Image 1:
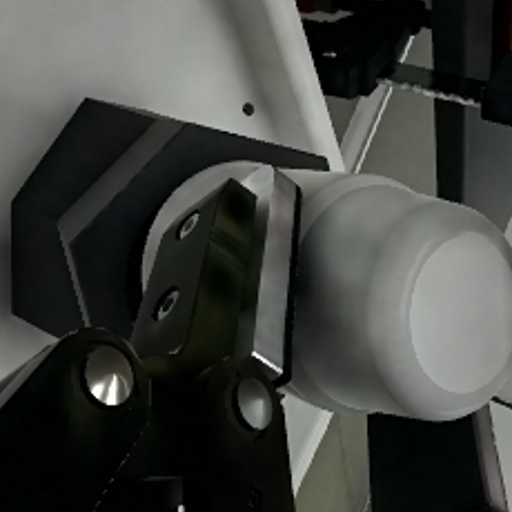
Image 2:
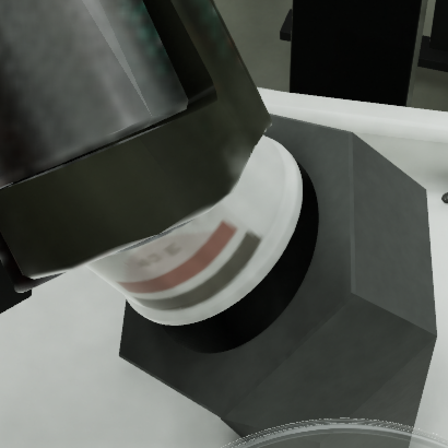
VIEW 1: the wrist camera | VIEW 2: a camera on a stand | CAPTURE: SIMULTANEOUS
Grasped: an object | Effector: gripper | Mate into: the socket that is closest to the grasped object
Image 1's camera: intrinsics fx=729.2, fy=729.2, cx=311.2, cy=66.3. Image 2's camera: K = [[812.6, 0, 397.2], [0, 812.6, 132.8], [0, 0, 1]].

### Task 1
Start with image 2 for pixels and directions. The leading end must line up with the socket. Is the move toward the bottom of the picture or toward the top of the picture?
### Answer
Down
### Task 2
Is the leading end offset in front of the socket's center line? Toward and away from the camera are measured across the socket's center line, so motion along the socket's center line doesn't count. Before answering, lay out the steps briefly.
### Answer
Image 2: leading end at (215, 228), socket at (231, 245)
Image 1: leading end at (237, 263), socket at (227, 273)
Let g be the gap along the axis, d the offset away from image 2's camera, and s the offset downward in image 2
s ≈ -1.6 mm
In image 2 it looks 4.7 mm out along the axis: 0.73 g + 0.68 d = 4.7
In image 1 it looks 0.5 mm out along the axis: 0.36 g - 0.71 d - 0.61 s = 0.5
Solving: g = 3.9 mm, d = 2.7 mm
Answer: No
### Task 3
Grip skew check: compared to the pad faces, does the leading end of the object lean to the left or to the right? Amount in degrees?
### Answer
1° right
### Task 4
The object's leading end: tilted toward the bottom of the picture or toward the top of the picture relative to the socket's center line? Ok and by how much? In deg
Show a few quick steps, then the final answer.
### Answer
Leading end at (215, 228)
10 mm back along its center line: (185, 203)
If it were straight, that would be at (181, 211)
The difference has a component of 9.1 px toward the top of the picture
At about 5.04 px/mm, that's 9.1 / 5.04 = 1.8 mm
Its rear end leans asin(1.8 / 10) = 10° that way, so its leading end points toward the bottom of the picture
Answer: 10° down
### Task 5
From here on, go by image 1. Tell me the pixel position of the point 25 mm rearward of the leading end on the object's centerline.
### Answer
(297, 276)
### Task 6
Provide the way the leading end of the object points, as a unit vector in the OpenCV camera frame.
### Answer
[-0.54, 0.12, 0.83]
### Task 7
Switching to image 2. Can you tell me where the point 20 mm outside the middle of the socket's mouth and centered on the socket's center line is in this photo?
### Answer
(163, 212)
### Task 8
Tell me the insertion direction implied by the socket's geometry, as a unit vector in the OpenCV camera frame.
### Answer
[0.51, 0.43, 0.75]
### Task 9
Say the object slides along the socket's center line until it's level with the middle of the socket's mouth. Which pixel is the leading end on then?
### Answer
(227, 234)
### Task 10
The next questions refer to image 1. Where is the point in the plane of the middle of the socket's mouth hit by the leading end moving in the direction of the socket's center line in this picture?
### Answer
(232, 259)
